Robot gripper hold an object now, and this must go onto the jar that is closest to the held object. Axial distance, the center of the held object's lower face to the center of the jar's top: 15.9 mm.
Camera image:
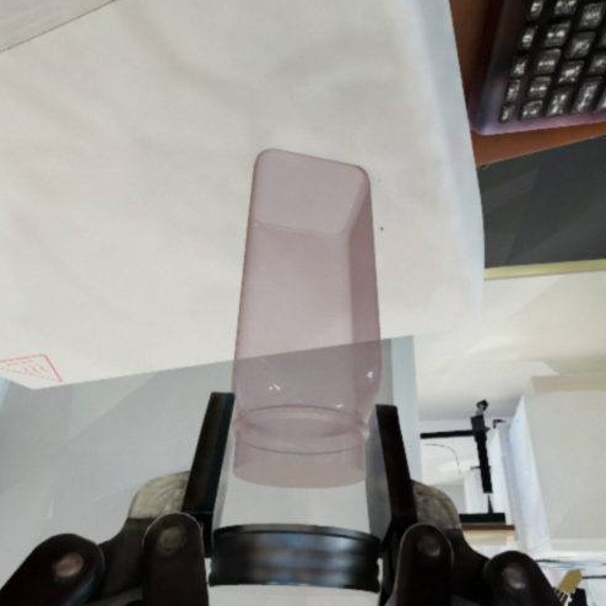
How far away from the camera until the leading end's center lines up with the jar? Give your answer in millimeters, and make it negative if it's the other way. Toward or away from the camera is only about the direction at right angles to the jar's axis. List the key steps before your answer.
Leading end at (296, 538), jar at (300, 476)
Gap along the axis ≈ 15.9 mm
Pushed straight on, it lands at (300, 475)
Its miss has a component of 0.4 px nearer to the camera
Scale that way ≈ 0.74 px/mm
Offset = 0.4 / 0.74 = 0.5 mm
Final answer: +0.5

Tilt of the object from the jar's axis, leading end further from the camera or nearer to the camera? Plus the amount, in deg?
Further, 3 deg

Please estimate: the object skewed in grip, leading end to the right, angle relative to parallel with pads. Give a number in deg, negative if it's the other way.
+1
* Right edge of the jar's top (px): (367, 478)
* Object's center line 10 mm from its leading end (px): (293, 582)
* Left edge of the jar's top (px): (232, 473)
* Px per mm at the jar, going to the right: 3.6
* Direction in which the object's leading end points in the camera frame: [0.03, -0.84, 0.55]
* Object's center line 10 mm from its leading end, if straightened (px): (293, 582)
